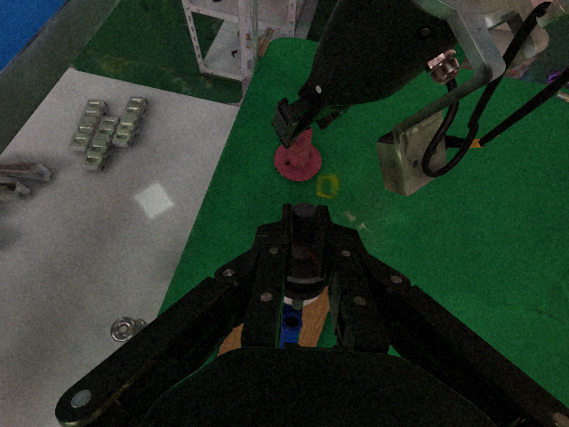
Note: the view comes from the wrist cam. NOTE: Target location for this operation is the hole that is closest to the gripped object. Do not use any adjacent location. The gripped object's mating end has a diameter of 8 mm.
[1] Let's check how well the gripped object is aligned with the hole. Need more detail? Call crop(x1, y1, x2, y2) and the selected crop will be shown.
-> crop(240, 260, 340, 360)
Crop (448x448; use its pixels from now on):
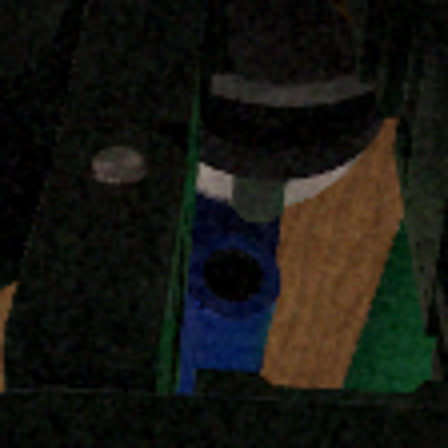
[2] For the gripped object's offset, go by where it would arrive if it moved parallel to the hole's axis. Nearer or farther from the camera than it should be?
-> nearer
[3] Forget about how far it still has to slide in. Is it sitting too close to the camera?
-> Yes
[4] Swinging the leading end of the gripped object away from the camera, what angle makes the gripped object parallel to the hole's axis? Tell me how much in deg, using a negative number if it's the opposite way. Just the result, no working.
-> 4
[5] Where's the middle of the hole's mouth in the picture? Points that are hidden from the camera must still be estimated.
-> (232, 274)
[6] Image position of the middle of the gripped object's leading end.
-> (257, 205)
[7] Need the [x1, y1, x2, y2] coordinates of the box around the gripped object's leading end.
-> [231, 184, 284, 226]
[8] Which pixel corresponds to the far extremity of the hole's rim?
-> (237, 252)
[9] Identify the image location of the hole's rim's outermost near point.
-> (227, 297)
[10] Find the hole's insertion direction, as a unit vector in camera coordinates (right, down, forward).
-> [-0.11, 0.78, 0.62]
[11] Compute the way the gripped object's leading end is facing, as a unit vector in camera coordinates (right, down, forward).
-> [-0.03, 0.83, 0.55]
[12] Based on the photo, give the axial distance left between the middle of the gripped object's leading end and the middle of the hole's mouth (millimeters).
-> 33 mm
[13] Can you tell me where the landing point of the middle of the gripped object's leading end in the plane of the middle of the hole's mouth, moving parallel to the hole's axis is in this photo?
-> (230, 319)
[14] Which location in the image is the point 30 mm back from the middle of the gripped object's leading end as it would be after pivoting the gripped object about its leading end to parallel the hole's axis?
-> (287, 79)
